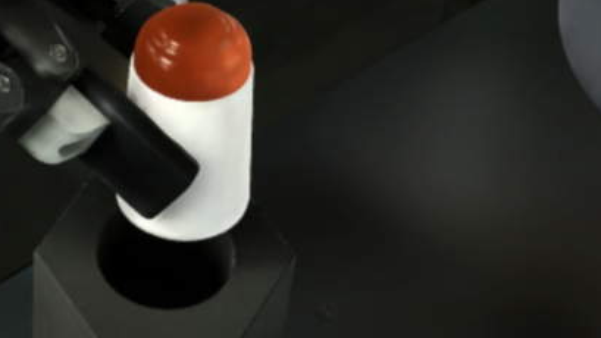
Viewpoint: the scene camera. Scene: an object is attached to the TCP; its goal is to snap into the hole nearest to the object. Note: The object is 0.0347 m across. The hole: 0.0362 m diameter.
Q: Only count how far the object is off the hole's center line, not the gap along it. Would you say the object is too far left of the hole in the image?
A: No
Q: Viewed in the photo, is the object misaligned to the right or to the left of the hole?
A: Right
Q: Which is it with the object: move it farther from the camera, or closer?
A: Move it closer to the camera, 9.3 mm.
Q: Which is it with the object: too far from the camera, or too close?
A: Too far from the camera, 9.3 mm.
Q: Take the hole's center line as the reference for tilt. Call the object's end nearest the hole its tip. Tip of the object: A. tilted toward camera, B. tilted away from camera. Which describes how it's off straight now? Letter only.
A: A
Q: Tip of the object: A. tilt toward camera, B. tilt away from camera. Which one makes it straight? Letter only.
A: B
